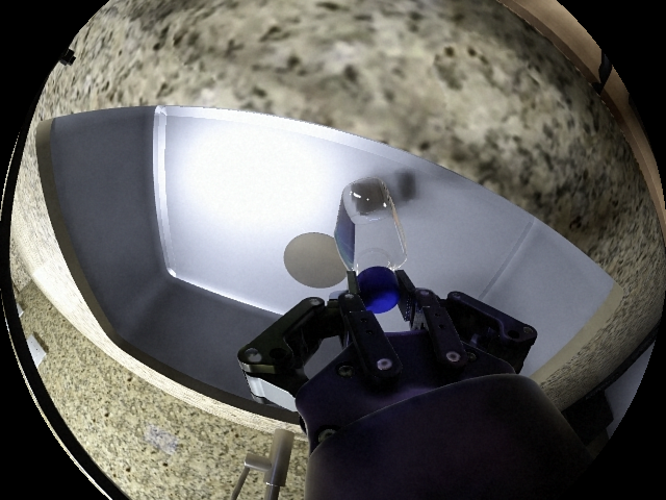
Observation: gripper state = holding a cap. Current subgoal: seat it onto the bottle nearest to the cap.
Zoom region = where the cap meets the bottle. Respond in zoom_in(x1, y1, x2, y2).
zoom_in(320, 230, 430, 340)
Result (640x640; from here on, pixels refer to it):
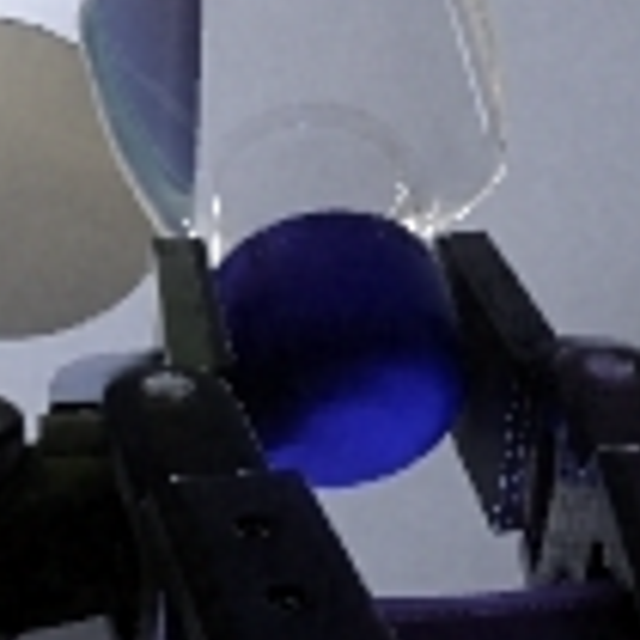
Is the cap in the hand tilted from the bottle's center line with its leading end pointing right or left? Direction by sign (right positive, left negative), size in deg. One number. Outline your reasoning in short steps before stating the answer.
Leading end at (322, 303)
10 mm back along its center line: (333, 362)
If it were straight, that would be at (326, 358)
The difference has a component of 7.4 px right
At about 8.49 px/mm, that's 7.4 / 8.49 = 0.9 mm
Its rear end leans asin(0.9 / 10) = 5° that way, so its leading end points left
Final answer: -5
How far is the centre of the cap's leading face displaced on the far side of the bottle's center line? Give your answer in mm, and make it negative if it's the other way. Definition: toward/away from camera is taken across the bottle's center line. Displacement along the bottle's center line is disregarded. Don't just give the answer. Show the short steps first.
Leading end at (322, 303), bottle at (311, 222)
Gap along the axis ≈ 14.6 mm
Pushed straight on, it lands at (316, 231)
Its miss has a component of 9.5 px away from the camera
Scale that way ≈ 6.07 px/mm
Offset = 9.5 / 6.07 = 1.6 mm
Final answer: 1.6
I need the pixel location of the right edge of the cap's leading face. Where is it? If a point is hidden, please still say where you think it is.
(444, 285)
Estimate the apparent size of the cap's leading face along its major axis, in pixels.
248
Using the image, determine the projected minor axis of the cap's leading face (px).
175
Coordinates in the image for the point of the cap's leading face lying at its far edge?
(327, 386)
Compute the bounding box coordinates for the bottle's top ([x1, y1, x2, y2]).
[197, 126, 423, 309]
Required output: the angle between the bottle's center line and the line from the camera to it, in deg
37
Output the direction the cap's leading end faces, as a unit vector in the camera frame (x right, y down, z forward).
[0.00, -0.59, 0.81]
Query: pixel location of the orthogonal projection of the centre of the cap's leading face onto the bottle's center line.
(316, 294)
